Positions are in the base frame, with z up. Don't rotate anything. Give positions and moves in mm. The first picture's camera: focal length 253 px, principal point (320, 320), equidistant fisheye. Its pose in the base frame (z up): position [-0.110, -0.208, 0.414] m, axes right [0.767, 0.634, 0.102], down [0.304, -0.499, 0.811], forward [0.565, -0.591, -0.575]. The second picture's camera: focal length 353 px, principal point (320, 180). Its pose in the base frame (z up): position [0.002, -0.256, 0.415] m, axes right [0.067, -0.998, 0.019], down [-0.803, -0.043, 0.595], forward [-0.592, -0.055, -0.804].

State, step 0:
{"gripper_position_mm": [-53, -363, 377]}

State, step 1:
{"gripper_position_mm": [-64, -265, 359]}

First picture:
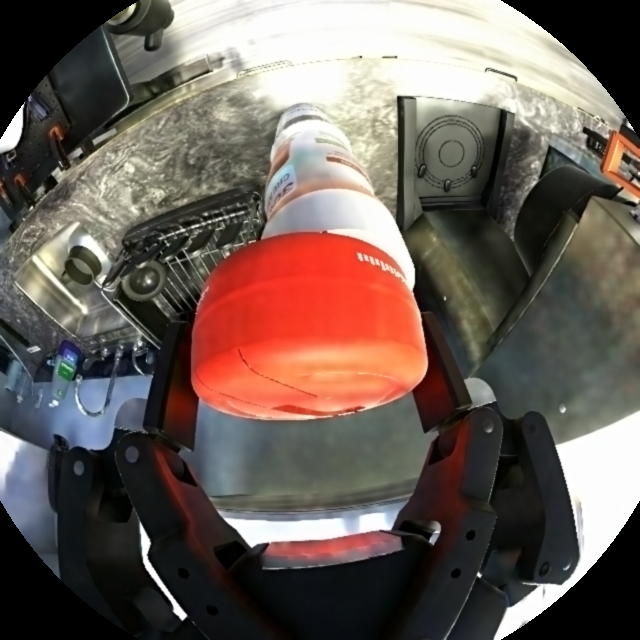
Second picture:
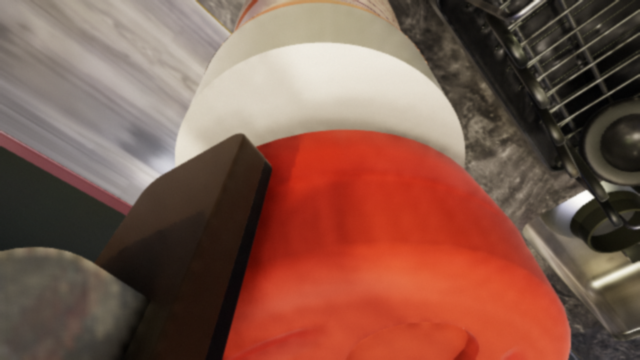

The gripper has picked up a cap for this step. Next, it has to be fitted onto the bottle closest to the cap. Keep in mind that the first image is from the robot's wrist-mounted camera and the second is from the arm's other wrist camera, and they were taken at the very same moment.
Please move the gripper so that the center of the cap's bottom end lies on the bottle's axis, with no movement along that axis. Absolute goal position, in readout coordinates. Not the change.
[-49, -261, 359]
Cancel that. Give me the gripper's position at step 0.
[-53, -363, 377]
